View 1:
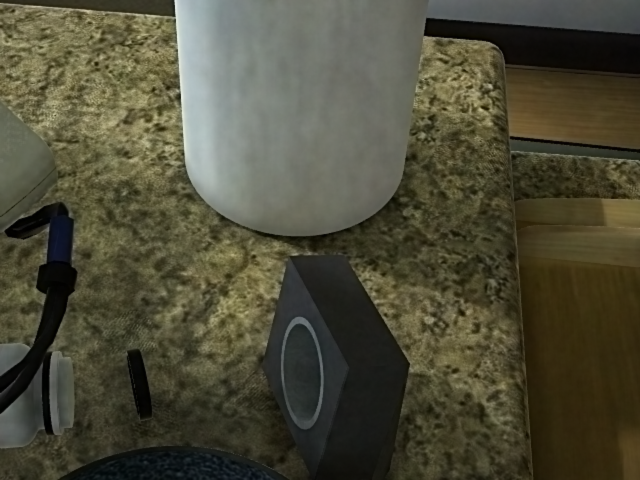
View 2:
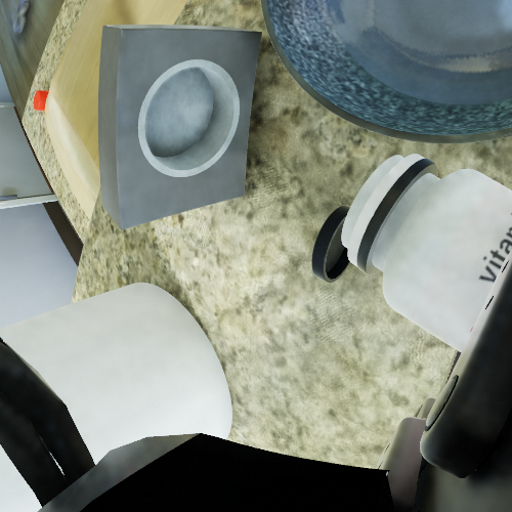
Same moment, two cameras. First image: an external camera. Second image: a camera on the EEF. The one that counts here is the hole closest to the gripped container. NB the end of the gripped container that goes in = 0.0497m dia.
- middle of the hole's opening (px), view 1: (301, 372)
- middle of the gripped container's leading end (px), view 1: (71, 392)
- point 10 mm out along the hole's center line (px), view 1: (283, 373)
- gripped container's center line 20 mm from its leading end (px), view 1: (29, 394)
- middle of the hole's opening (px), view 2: (191, 119)
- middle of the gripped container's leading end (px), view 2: (374, 201)
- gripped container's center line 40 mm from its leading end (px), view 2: (481, 268)
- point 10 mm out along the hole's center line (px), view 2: (200, 124)
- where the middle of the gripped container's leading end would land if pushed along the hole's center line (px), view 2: (193, 114)
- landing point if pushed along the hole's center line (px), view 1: (302, 377)
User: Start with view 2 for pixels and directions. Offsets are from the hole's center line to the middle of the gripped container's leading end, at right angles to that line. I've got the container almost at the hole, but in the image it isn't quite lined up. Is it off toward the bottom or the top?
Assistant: top
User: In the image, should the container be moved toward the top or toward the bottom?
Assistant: Bottom
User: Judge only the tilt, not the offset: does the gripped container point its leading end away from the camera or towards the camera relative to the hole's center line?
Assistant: towards
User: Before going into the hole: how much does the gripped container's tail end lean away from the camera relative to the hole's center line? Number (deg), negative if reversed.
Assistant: 14.9
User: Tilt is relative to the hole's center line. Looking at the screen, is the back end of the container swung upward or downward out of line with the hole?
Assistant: downward
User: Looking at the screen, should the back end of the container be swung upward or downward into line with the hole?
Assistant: upward
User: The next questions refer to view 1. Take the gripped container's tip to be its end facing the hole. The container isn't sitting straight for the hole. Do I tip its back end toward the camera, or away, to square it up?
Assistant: Toward
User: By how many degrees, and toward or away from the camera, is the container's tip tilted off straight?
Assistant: 16.1 degrees, toward the camera.
